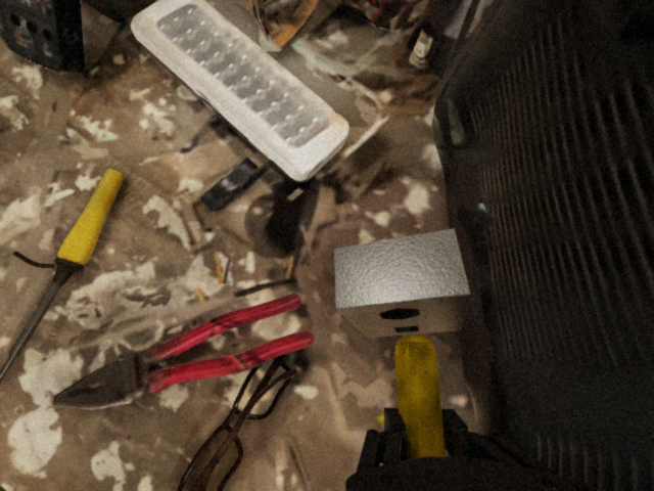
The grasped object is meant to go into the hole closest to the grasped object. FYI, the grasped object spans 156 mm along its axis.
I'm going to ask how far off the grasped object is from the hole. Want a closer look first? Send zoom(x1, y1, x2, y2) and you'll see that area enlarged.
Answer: zoom(300, 260, 530, 490)
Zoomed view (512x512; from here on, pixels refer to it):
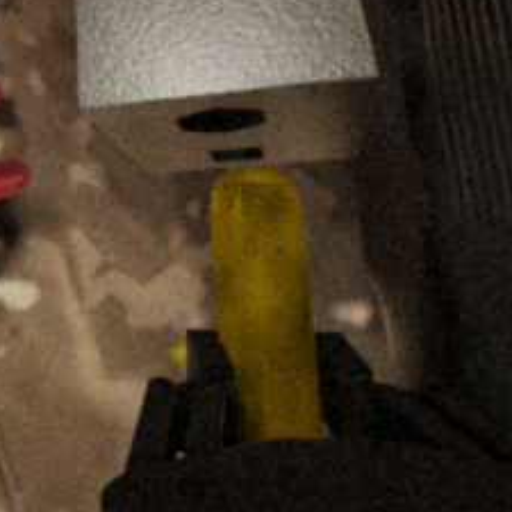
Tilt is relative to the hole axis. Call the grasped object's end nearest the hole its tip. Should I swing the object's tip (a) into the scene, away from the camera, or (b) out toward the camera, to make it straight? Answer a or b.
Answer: a
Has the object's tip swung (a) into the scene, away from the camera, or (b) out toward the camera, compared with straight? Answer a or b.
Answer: b
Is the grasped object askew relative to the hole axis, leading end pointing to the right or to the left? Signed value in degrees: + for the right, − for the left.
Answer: 5
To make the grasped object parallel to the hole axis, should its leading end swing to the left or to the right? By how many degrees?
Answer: 5 deg left
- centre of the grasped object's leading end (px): (254, 167)
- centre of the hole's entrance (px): (220, 121)
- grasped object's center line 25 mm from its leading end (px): (259, 265)
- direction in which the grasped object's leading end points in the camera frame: [0.02, -0.95, 0.30]
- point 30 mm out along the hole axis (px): (235, 231)
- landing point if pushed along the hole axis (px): (246, 119)
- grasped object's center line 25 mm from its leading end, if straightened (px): (268, 265)
